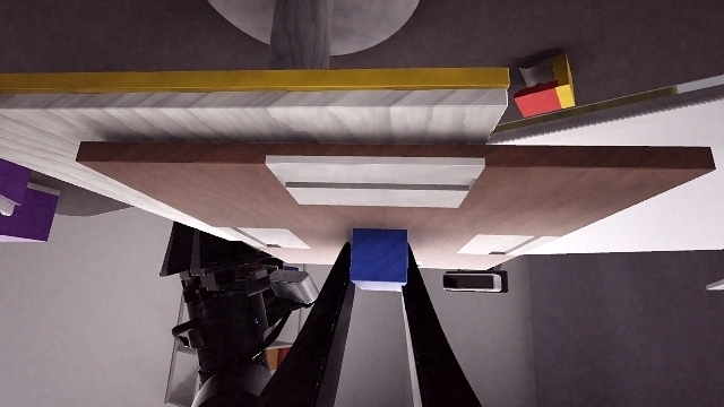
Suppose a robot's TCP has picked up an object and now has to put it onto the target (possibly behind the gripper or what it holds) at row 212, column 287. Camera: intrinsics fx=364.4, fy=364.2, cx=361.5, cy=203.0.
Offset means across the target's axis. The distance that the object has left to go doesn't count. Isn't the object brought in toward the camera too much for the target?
No
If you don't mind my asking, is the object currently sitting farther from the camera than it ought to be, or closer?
farther
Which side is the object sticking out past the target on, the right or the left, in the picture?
right
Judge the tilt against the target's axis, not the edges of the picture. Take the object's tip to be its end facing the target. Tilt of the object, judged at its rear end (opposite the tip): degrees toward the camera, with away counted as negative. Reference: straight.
2°
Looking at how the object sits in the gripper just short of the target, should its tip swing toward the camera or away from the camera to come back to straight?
Its tip should swing 2° toward the camera.
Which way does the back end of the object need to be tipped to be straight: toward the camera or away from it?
The back end needs to be tipped away from the camera.
